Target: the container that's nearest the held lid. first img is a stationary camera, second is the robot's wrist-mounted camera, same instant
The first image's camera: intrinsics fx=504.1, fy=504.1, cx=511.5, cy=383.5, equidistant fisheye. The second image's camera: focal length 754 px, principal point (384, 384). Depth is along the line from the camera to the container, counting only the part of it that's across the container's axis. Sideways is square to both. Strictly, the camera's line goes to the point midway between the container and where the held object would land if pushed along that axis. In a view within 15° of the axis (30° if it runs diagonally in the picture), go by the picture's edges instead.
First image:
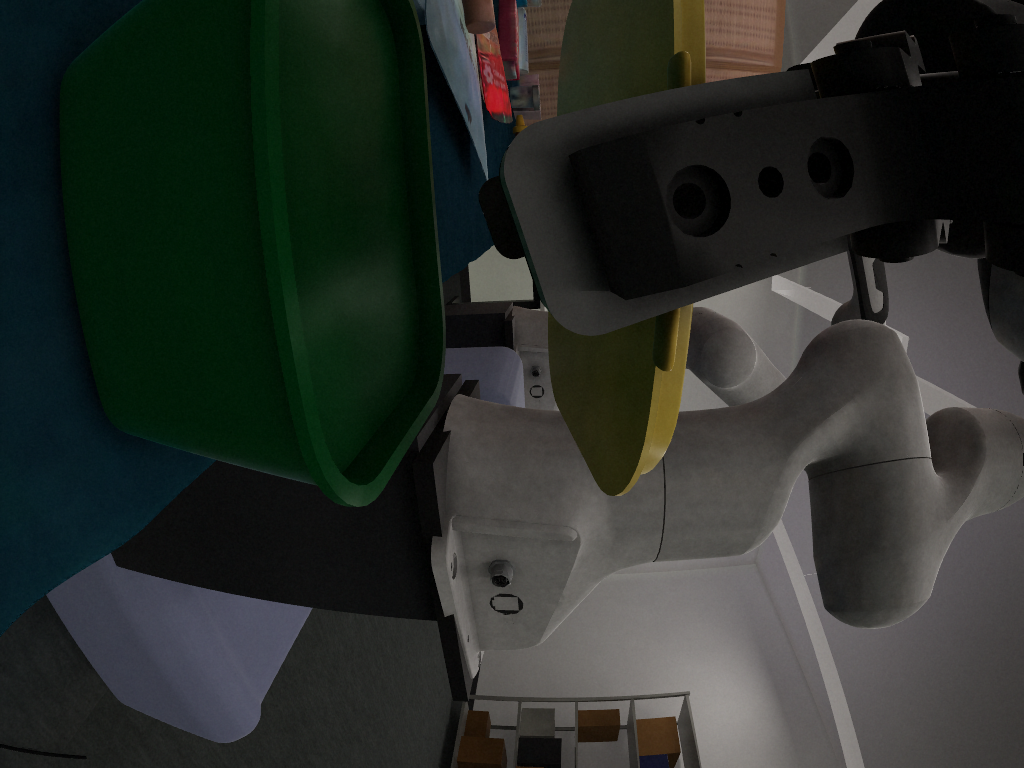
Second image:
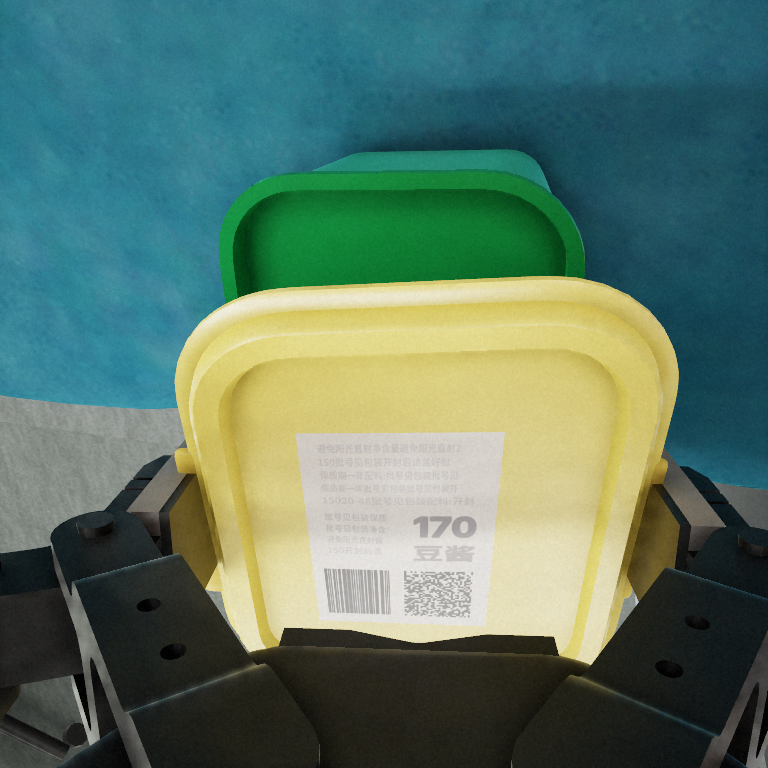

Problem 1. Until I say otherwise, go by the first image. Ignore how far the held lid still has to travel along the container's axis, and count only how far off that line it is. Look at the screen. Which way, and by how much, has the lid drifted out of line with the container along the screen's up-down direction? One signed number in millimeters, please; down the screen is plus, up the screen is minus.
+4 mm
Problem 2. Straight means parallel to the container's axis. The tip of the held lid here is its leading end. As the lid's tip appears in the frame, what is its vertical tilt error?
Tip tilted up
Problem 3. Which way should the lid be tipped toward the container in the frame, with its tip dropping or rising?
dropping
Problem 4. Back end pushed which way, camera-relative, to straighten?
Toward the camera.
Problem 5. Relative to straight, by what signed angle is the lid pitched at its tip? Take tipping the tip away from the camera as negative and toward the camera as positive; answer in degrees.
+10°
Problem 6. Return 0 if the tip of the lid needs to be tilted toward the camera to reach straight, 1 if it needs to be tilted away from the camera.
1
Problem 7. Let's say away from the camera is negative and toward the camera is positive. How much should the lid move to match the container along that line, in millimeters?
+11 mm
